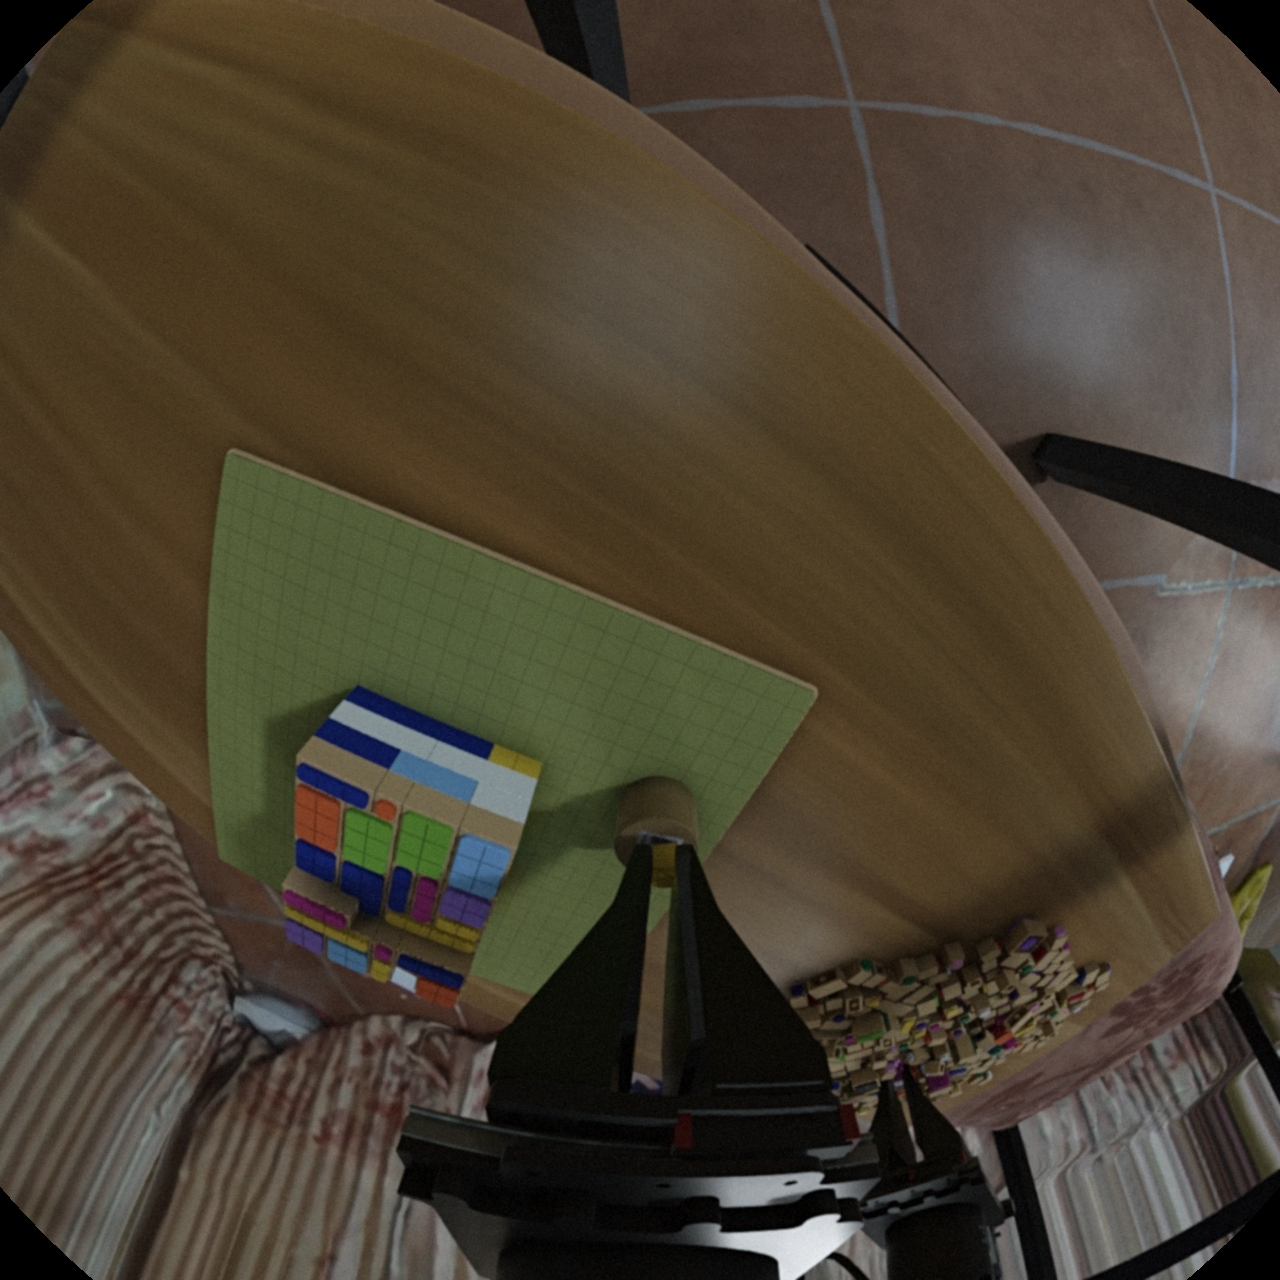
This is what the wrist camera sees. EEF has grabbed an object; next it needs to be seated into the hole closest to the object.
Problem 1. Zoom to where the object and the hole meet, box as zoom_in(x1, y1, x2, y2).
zoom_in(610, 790, 720, 900)
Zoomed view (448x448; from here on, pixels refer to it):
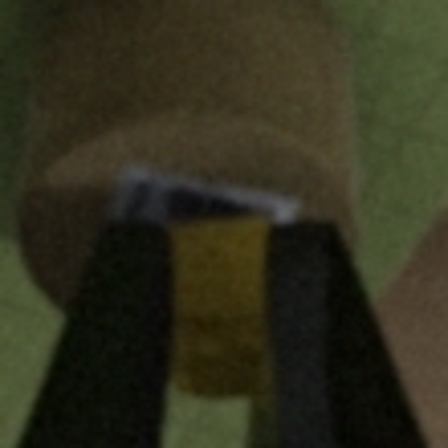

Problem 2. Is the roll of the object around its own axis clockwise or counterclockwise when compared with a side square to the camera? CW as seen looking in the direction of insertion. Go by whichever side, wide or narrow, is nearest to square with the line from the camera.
Counterclockwise

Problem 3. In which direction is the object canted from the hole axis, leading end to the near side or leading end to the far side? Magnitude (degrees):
Far side, 0.2°

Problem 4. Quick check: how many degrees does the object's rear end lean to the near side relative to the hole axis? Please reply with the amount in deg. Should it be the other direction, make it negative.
+0.2

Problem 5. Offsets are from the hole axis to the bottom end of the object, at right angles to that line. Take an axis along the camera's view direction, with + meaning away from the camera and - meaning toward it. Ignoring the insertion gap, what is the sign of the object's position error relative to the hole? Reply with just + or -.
-

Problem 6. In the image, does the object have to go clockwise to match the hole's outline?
Yes.
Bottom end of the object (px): (226, 258)
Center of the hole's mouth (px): (187, 243)
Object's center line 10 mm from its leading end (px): (223, 359)
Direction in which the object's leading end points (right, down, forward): [0.05, -0.41, 0.91]
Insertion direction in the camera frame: [0.04, -0.41, 0.91]
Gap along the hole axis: 2.2 mm
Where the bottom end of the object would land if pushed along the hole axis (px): (226, 237)
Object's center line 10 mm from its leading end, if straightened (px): (225, 360)
